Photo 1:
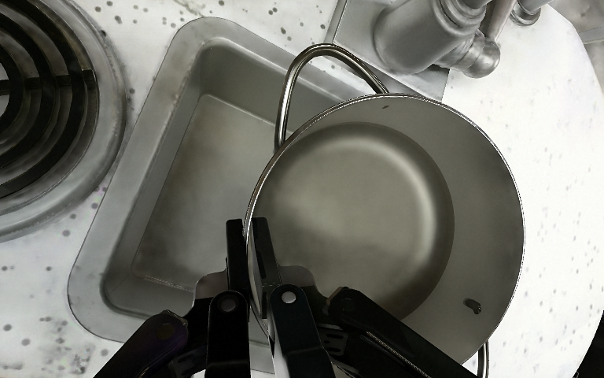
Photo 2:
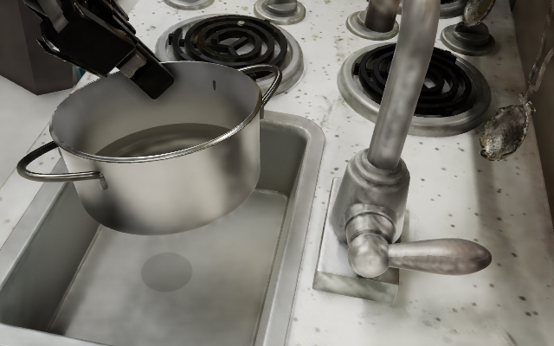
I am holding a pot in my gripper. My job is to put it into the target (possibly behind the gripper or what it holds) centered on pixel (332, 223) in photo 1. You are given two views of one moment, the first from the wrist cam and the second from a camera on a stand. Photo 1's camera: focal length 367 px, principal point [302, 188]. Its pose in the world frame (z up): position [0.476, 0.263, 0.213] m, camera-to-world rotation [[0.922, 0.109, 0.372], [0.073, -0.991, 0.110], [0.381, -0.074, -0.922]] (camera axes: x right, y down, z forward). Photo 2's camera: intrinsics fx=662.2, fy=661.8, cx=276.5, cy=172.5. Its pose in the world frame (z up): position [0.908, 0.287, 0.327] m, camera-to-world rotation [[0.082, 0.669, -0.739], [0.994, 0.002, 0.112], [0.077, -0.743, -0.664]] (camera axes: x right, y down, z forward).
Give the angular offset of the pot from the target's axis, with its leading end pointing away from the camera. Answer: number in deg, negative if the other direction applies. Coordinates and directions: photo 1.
10
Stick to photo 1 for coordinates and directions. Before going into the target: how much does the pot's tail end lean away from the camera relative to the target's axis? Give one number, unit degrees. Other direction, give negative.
-10
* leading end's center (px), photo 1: [348, 225]
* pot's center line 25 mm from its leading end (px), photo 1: [364, 232]
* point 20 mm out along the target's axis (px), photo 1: [348, 224]
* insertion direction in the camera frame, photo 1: [-0.38, 0.07, 0.92]
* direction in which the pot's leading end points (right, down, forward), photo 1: [-0.21, -0.05, 0.98]
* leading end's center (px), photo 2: [173, 187]
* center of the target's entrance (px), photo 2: [174, 207]
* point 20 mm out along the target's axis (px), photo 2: [174, 186]
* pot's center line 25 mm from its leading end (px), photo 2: [166, 155]
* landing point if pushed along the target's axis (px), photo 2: [173, 208]
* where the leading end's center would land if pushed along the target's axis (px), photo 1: [333, 225]
